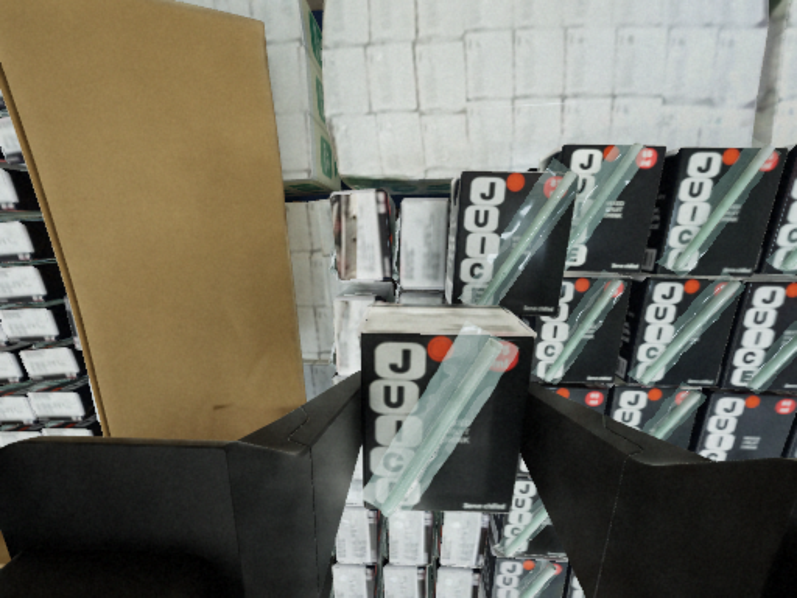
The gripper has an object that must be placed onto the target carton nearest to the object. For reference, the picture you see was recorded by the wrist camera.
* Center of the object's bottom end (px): (432, 375)
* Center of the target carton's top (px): (423, 335)
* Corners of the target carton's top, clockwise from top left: (398, 292), (454, 294), (448, 376), (395, 373)
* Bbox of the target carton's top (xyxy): [395, 292, 454, 376]
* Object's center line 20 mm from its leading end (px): (437, 406)
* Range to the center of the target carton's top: 17.5 cm
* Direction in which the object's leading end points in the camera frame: [0.02, -0.25, 0.97]
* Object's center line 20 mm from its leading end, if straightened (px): (435, 404)
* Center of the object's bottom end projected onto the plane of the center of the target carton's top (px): (426, 330)
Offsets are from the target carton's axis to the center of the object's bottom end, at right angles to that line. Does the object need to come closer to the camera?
No.
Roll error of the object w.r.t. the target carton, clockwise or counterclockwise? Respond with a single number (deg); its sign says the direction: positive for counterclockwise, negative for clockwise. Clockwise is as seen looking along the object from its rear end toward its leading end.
+1
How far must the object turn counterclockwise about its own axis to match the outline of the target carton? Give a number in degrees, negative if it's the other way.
-1
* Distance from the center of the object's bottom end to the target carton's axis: 4 mm
